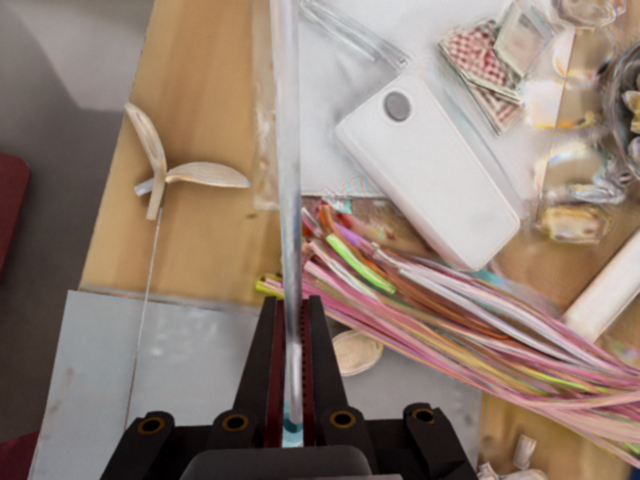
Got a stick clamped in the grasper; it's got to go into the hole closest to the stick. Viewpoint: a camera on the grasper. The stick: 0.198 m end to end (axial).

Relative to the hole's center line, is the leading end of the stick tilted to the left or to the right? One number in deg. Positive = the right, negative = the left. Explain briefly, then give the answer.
Leading end at x=296, y=417
50 mm back along its center line: x=294, y=350
If it were straight, that would be at x=317, y=393
The difference has a component of 21.3 px to the left
At about 2.45 px/mm, that's 21.3 / 2.45 = 8.7 mm
Its tail end leans asin(8.7 / 50) = 10° that way, so its leading end points to the right
=> 10
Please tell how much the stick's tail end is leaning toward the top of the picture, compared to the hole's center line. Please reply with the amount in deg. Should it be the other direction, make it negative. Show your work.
Leading end at x=296, y=417
50 mm back along its center line: x=294, y=350
If it were straight, that would be at x=317, y=393
The difference has a component of 44.2 px toward the top of the picture
At about 2.47 px/mm, that's 44.2 / 2.47 = 17.9 mm
Its tail end leans asin(17.9 / 50) = 21° that way, so its leading end points toward the bottom of the picture
=> 21
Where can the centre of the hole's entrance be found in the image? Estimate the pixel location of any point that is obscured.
x=293, y=420
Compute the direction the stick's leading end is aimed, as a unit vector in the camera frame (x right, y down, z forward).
[-0.01, 0.78, 0.63]
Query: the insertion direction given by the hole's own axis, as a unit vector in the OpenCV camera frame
[-0.20, 0.49, 0.85]
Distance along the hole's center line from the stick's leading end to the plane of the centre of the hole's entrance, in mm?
Hard to tell when looking along the axis: about 0 to 25 mm. A side view would settle it.
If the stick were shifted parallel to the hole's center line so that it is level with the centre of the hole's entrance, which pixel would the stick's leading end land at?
x=294, y=421
